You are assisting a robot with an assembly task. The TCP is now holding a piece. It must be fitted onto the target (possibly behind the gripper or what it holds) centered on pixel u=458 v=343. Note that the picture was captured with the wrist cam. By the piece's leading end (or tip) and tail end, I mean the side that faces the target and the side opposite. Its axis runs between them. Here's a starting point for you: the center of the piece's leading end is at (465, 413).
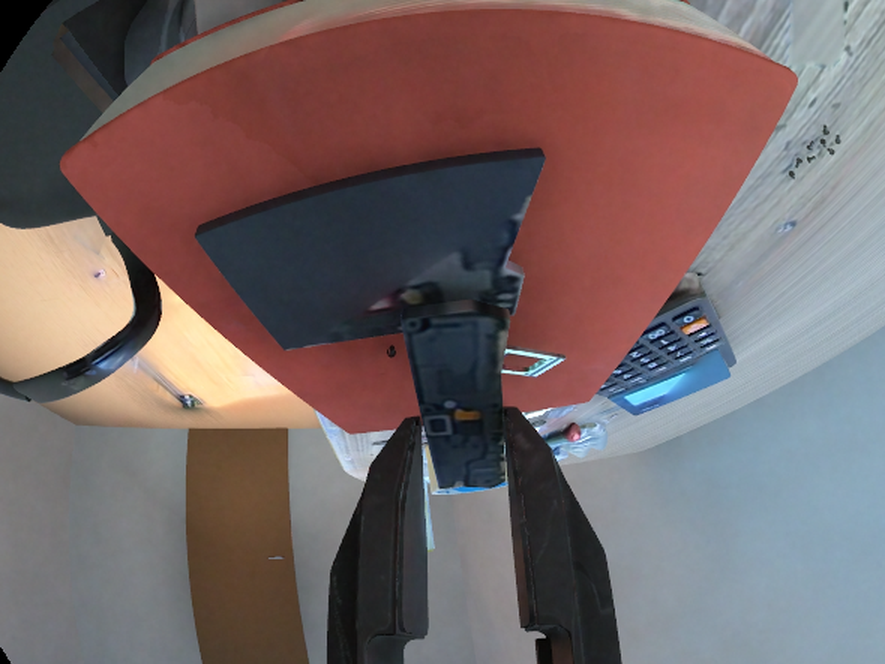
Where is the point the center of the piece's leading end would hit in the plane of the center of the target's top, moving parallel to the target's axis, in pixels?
(456, 345)
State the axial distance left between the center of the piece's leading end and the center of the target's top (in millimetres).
19.3 mm
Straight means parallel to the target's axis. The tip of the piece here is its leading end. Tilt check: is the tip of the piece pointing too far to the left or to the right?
right
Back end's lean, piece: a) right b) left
b
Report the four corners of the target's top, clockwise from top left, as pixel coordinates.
(52, 166), (808, 70), (589, 402), (348, 436)
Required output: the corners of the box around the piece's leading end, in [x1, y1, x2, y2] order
[403, 300, 508, 480]
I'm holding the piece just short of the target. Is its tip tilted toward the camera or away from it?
Away from the camera.
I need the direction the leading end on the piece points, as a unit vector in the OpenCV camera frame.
[-0.06, -0.67, 0.74]
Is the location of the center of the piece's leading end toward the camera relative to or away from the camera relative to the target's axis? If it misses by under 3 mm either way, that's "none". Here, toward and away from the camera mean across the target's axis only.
none
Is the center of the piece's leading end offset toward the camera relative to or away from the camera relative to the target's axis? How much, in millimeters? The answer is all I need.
Away, 0.7 mm
